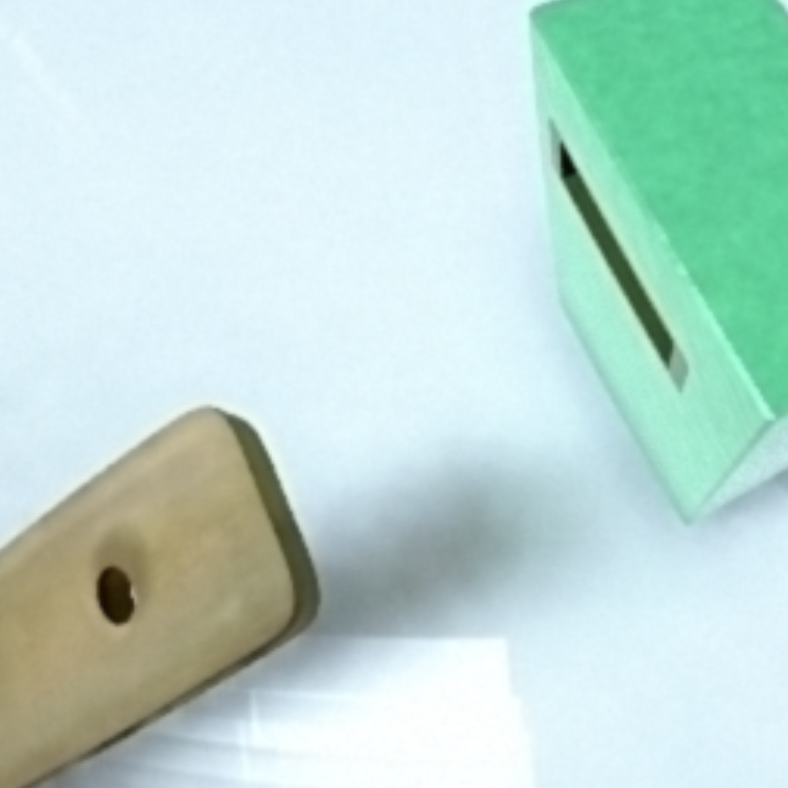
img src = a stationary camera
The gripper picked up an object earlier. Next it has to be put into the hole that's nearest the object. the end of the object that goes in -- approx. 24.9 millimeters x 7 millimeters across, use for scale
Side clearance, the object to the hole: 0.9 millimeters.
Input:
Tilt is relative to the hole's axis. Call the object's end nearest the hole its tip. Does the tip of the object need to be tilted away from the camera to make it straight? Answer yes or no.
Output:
yes
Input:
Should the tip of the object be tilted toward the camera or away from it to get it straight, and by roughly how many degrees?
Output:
Away from the camera, 2°
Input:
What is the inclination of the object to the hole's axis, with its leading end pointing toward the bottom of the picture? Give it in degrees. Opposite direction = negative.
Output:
0
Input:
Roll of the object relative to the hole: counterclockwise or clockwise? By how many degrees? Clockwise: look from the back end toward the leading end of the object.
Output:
4° clockwise
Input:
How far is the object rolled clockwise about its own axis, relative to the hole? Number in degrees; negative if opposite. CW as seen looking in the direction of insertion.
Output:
4
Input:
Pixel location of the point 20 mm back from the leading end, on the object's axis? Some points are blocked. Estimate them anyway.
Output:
(142, 584)
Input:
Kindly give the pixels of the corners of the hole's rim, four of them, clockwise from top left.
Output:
(559, 136), (674, 342), (668, 369), (561, 179)
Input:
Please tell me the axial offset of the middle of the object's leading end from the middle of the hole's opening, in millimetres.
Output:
43
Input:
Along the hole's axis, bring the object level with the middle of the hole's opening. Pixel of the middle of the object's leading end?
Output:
(638, 302)
